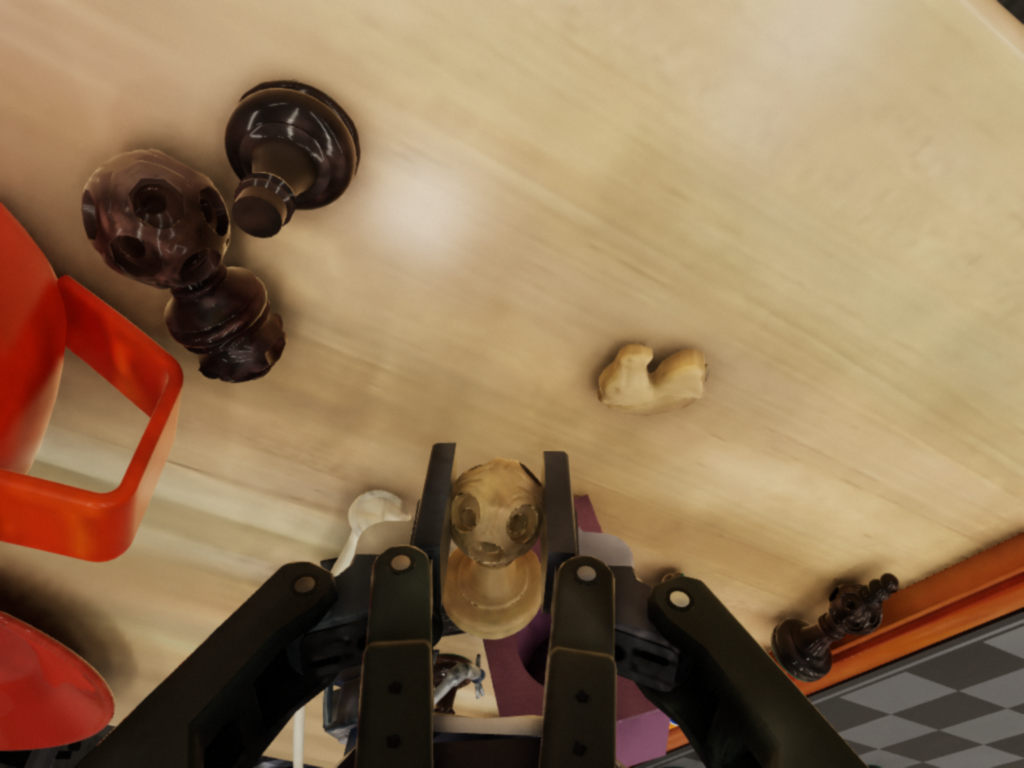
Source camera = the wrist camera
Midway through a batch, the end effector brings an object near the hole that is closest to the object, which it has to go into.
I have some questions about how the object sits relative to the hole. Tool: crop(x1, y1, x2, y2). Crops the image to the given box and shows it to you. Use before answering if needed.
crop(320, 370, 700, 750)
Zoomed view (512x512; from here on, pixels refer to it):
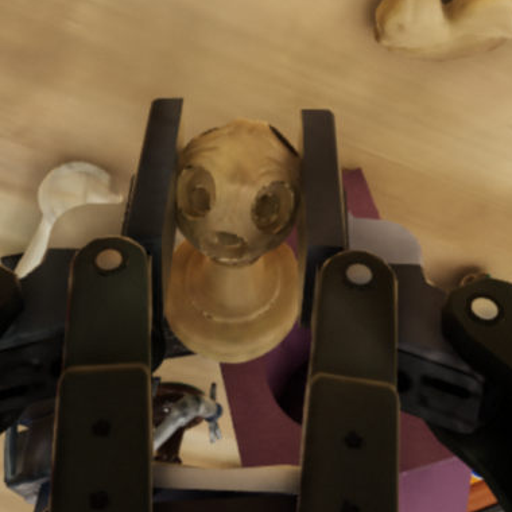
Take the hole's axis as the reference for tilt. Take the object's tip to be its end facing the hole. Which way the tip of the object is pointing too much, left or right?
It points too much to the left.
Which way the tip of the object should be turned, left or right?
It should be turned to the right.
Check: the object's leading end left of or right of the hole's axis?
left
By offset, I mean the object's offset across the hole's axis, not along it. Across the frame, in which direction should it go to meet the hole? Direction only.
right
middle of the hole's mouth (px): (334, 362)
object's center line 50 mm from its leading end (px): (241, 171)
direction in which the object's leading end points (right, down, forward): [-0.05, 0.69, 0.72]
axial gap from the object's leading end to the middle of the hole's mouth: 36.1 mm
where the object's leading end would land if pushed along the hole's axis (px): (251, 369)
